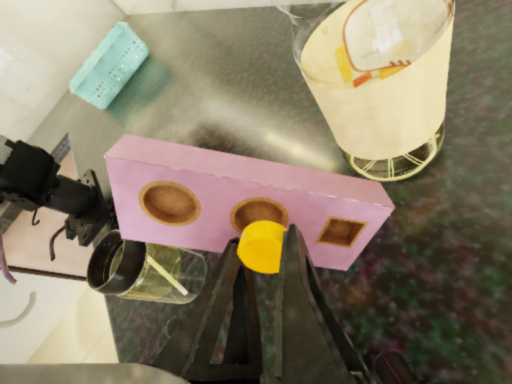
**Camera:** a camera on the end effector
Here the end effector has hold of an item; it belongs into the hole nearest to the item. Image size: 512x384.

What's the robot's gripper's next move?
Swing the item's rear end 8° to the right and 2° further from the camera, pivoting on its leading end. Move the item 4.9 mm to the left and 1.9 mm further from the camera. Then push it straight in.

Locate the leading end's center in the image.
(267, 238)

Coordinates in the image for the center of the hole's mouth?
(258, 219)

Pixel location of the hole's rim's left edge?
(234, 219)

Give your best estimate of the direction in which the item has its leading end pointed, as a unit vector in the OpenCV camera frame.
[0.16, -0.59, 0.79]

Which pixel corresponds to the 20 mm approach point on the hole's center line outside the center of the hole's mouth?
(258, 245)

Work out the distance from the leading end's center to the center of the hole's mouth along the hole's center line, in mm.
16.6 mm

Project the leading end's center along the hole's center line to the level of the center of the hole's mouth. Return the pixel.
(266, 217)

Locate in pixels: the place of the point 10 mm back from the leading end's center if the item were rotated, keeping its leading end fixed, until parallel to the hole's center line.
(267, 253)

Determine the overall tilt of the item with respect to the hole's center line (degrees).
8°
